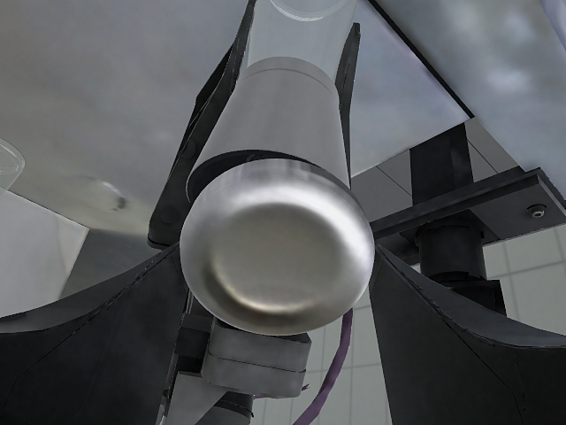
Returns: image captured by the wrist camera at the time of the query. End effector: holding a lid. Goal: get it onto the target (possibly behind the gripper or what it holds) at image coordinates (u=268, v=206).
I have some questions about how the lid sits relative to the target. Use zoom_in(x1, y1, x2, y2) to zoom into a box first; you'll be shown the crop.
zoom_in(60, 70, 380, 390)
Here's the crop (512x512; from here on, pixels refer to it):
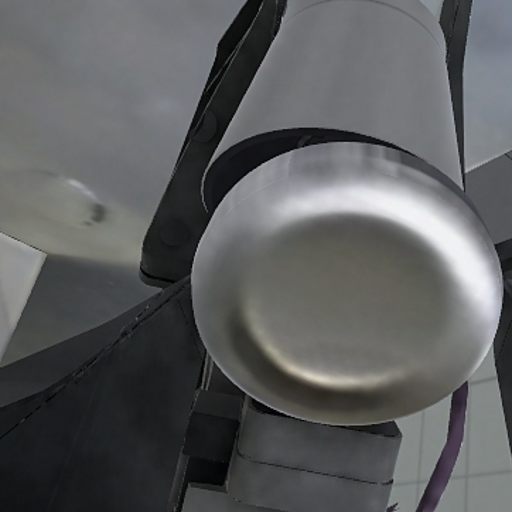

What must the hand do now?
Swing the lid's back end 2° to the left and 28° further from the camera, pivoting on its leading end. Shift the lid 0.0055 m to the left and 0.0008 m further from the camera. Then slide it straight on.

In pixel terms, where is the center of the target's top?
(333, 218)

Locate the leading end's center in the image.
(347, 280)

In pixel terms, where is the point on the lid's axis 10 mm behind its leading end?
(346, 306)

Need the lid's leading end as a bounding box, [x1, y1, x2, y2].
[200, 142, 495, 392]

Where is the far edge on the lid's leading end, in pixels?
(331, 392)

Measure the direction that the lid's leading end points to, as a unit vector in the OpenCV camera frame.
[0.02, -0.47, 0.88]

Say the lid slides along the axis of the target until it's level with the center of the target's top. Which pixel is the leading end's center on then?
(356, 220)

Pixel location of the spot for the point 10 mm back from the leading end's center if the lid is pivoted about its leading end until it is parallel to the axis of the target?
(341, 321)
